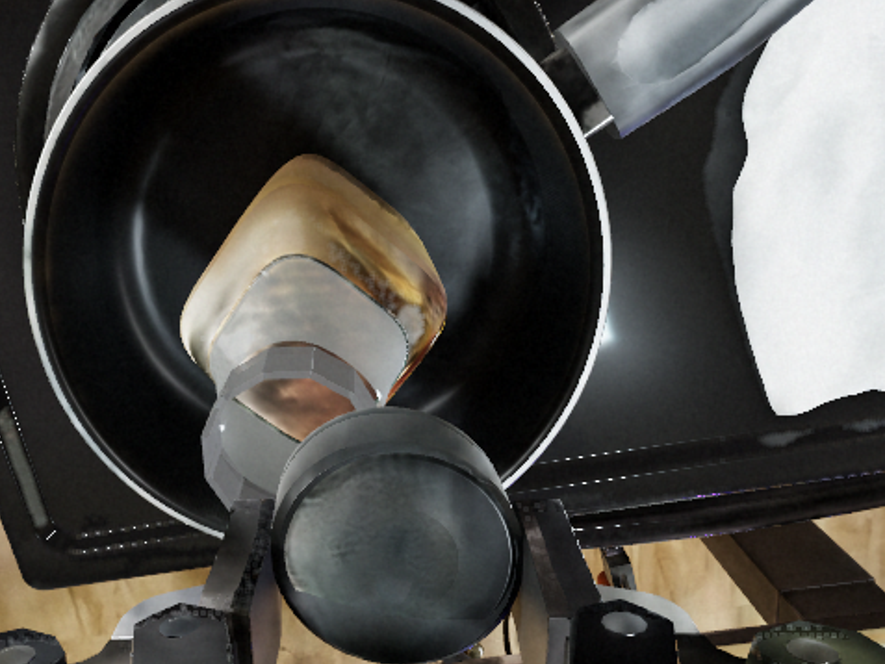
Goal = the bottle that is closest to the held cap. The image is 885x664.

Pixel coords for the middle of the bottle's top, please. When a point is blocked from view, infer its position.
x=291, y=456
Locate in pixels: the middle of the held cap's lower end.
x=391, y=512
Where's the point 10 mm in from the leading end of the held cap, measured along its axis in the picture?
x=393, y=536
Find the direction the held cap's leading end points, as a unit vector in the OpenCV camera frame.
[0.04, -0.36, 0.93]
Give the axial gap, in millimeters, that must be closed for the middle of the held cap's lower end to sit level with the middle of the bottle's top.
17.7 mm
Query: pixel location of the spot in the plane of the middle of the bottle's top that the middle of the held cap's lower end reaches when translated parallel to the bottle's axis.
x=386, y=470
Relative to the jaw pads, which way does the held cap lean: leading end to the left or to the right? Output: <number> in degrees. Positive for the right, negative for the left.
-2
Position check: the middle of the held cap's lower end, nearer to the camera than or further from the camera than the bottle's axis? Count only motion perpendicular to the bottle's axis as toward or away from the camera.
Further
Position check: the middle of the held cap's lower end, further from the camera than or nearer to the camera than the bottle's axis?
Further
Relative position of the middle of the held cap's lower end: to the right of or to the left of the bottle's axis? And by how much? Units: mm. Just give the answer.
18.3 mm right
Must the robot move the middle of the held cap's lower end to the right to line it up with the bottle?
No
